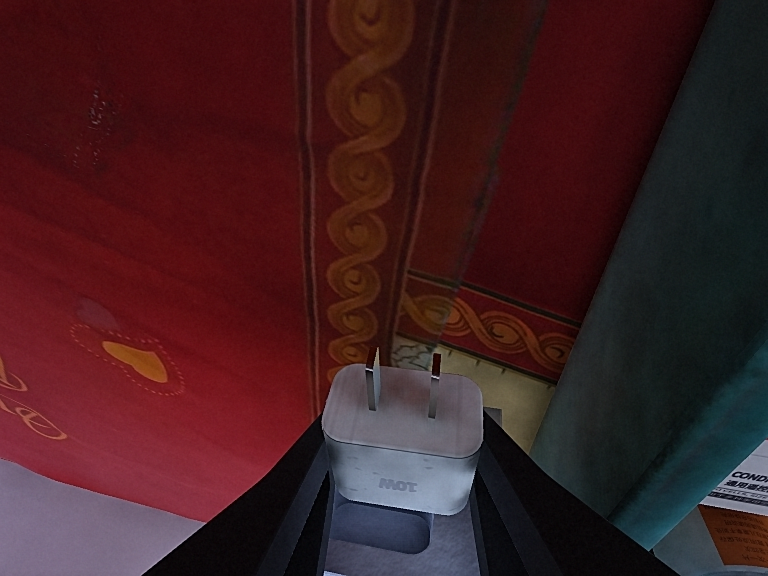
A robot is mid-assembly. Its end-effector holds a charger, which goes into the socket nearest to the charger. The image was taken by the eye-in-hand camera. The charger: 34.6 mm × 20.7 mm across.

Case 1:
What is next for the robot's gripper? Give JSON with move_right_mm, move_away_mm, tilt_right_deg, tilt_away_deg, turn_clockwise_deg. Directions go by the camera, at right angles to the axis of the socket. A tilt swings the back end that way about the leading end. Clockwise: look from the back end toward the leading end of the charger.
{"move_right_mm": -8.1, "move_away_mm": 0.1, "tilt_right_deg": 1, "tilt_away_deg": 1, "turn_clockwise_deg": 1}
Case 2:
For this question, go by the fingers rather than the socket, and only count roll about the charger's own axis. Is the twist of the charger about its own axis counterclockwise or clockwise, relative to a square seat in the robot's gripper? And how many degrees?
8 deg clockwise
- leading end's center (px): (402, 469)
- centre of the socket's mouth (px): (375, 507)
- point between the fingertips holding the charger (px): (400, 426)
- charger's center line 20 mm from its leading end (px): (403, 429)
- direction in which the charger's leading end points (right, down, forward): [0.03, 0.75, 0.66]
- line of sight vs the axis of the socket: 22 deg
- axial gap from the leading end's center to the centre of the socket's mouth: 23 mm
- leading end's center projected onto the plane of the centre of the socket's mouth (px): (402, 506)
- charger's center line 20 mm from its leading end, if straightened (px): (404, 428)
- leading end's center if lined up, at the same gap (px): (372, 469)
